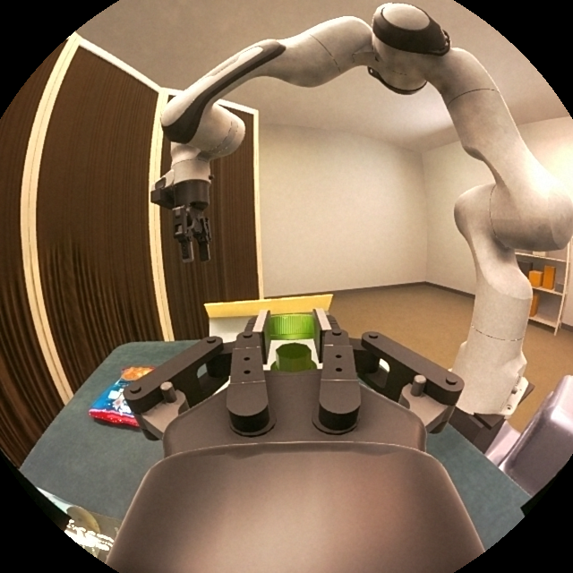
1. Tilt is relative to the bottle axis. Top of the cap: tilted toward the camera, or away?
Away
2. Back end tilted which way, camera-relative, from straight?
Away from the camera.
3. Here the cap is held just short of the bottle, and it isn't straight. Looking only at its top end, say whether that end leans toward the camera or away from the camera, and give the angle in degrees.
Away from the camera, 26°
